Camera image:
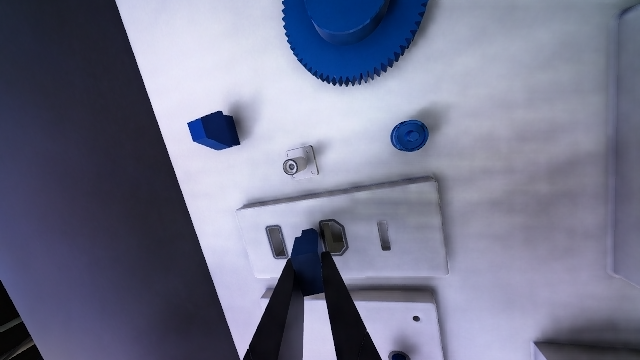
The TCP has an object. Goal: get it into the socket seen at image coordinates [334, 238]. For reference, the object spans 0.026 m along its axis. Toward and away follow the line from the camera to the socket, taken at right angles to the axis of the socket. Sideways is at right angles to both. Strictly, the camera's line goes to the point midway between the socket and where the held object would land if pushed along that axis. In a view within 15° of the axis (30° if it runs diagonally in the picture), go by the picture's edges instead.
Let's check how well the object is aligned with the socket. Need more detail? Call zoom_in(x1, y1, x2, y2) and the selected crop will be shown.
zoom_in(270, 200, 370, 300)
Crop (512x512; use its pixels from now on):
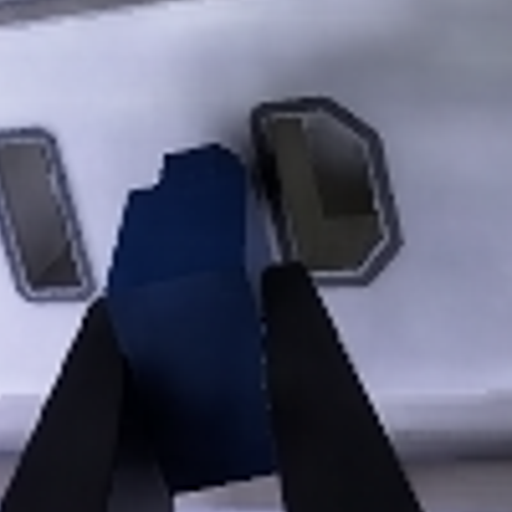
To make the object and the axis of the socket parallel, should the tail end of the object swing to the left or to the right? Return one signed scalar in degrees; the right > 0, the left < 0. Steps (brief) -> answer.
Leading end at x=218, y=212
20 mm back along its center line: x=209, y=334
If it were straight, that would be at x=152, y=324
The difference has a component of 56.0 px to the right
At about 11.05 px/mm, that's 56.0 / 11.05 = 5.1 mm
Its tail end leans asin(5.1 / 20) = 15° that way, so its leading end points to the left
So: -15
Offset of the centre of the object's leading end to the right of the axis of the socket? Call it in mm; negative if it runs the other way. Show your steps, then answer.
Leading end at x=218, y=212, socket at x=328, y=194
Gap along the axis ≈ 2.9 mm
Pushed straight in, it lands at x=226, y=198
Its miss has a component of 89.4 px to the left
Scale that way ≈ 9.03 px/mm
Offset = 89.4 / 9.03 = 9.9 mm
So: -9.9
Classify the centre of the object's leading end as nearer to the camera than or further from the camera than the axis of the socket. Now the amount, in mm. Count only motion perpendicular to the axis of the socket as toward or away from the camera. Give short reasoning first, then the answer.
Leading end at x=218, y=212, socket at x=328, y=194
Gap along the axis ≈ 2.9 mm
Pushed straight in, it lands at x=226, y=198
Its miss has a component of 52.7 px further from the camera
Scale that way ≈ 7.76 px/mm
Offset = 52.7 / 7.76 = 6.8 mm
So: 6.8 mm further
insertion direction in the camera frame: [0.27, -0.21, 0.94]
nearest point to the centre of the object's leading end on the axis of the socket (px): x=322, y=208
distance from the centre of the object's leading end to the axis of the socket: 12.0 mm
